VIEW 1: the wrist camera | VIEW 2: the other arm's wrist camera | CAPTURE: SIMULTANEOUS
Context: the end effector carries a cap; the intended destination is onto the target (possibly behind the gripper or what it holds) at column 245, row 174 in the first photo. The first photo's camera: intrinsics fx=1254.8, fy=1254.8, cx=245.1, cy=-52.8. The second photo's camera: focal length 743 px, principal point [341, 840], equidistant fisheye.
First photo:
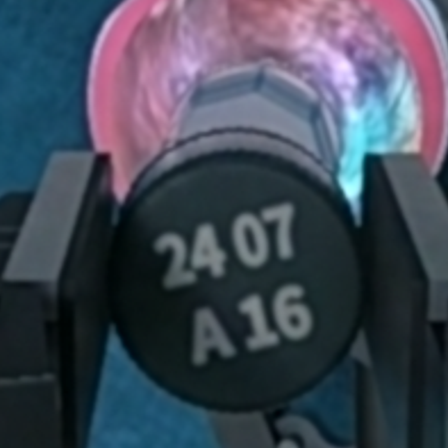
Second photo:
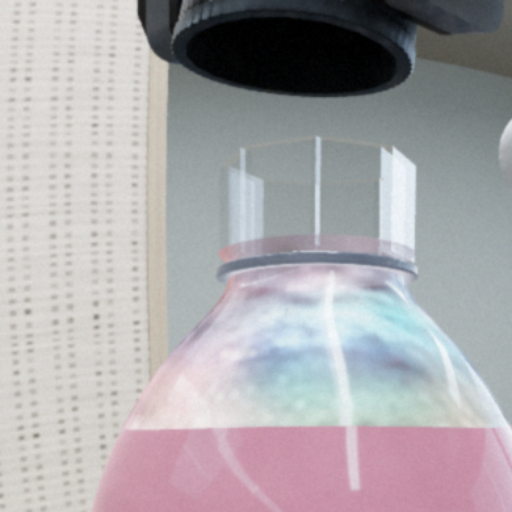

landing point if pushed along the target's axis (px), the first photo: [245, 213]
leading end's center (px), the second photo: [291, 59]
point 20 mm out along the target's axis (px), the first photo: [233, 214]
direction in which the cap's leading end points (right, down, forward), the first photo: [-0.02, 0.01, 1.00]
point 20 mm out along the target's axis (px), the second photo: [319, 44]
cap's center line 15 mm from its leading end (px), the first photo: [237, 276]
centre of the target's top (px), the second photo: [317, 163]
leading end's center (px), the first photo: [236, 247]
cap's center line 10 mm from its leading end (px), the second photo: [302, 2]
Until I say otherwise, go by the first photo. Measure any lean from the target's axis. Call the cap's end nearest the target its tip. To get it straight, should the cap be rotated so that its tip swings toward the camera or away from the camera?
Toward the camera
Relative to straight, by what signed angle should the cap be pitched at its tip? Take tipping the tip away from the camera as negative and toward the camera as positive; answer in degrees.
+6°
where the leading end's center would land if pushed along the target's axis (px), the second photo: [289, 154]
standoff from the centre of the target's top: 15.4 mm
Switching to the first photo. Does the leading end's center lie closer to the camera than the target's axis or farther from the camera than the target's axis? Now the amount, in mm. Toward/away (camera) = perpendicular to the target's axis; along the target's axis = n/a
farther, 5.3 mm
